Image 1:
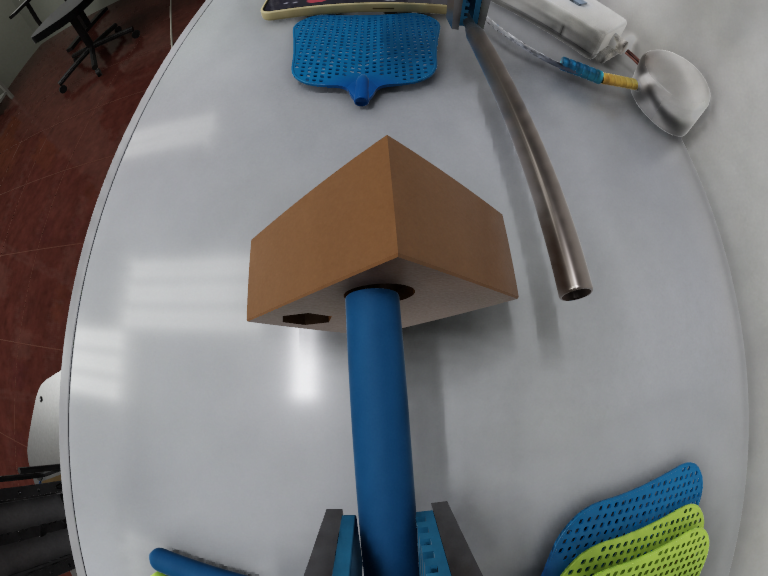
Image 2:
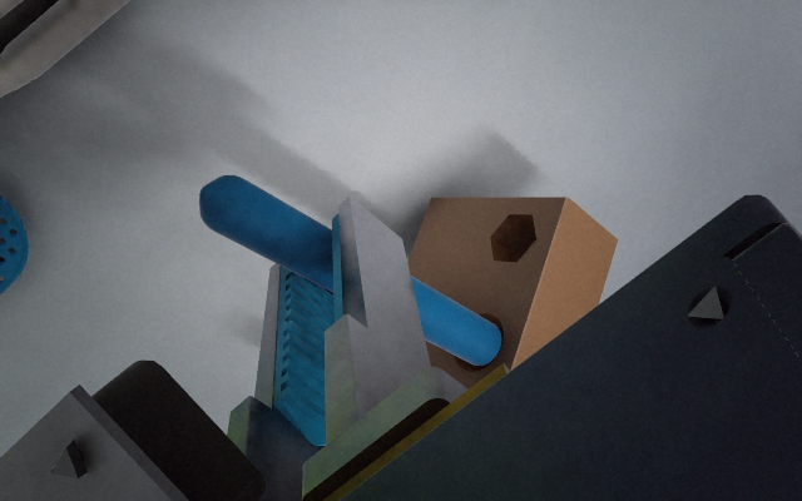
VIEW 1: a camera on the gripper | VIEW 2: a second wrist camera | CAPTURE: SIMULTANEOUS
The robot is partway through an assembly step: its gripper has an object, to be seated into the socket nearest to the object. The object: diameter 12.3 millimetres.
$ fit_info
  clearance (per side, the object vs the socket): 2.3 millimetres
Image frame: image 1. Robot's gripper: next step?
Tilt the object's rear end 2° farther from the camera, pivoting on its leading end. Shift the object 1.7 mm right and 2.6 mm farther from the camera. Then guide it straight in.
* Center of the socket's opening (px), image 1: [379, 294]
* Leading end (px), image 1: [372, 296]
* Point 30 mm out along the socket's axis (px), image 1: [388, 423]
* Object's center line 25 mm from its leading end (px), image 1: [379, 407]
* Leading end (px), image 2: [483, 344]
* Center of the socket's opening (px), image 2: [478, 342]
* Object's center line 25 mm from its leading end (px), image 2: [424, 312]
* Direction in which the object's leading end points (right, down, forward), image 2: [0.64, 0.39, 0.66]
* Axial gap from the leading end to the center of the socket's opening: 1.1 mm
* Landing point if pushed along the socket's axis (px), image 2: [485, 345]
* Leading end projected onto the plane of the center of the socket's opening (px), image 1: [371, 292]

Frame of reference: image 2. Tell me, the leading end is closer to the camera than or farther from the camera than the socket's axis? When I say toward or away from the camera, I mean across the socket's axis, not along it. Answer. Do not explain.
Closer
